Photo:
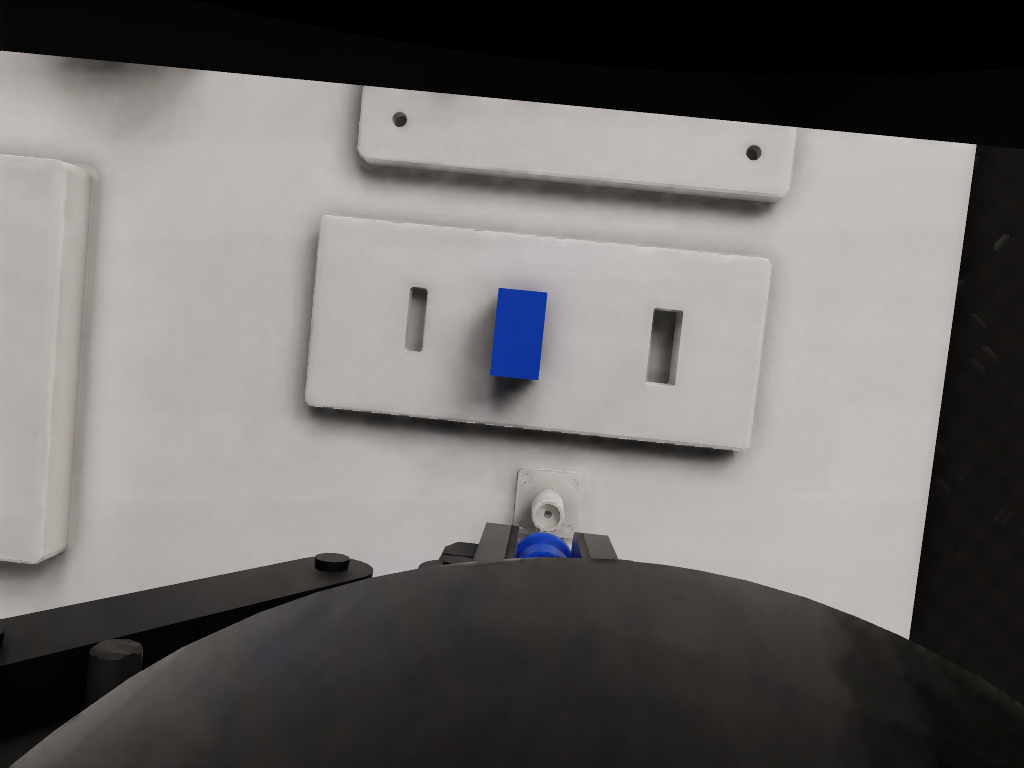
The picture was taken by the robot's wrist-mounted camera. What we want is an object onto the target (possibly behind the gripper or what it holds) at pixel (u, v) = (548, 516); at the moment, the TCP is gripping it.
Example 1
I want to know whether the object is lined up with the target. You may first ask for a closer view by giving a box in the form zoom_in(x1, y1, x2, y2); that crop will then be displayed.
zoom_in(460, 460, 620, 620)
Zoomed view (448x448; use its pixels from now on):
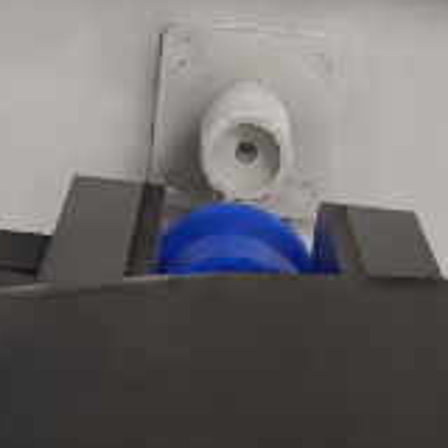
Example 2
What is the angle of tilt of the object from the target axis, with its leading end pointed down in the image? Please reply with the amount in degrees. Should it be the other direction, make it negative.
0
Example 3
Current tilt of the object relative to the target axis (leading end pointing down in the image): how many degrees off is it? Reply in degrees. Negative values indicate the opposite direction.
0
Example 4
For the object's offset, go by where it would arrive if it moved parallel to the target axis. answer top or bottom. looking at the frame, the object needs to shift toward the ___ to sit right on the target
top
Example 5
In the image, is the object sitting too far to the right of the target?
No
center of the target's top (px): (246, 158)
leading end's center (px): (228, 289)
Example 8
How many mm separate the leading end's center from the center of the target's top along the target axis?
Hard to tell from nearly end-on: probably 19 to 42 mm. A side view would help.
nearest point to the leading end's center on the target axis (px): (248, 253)
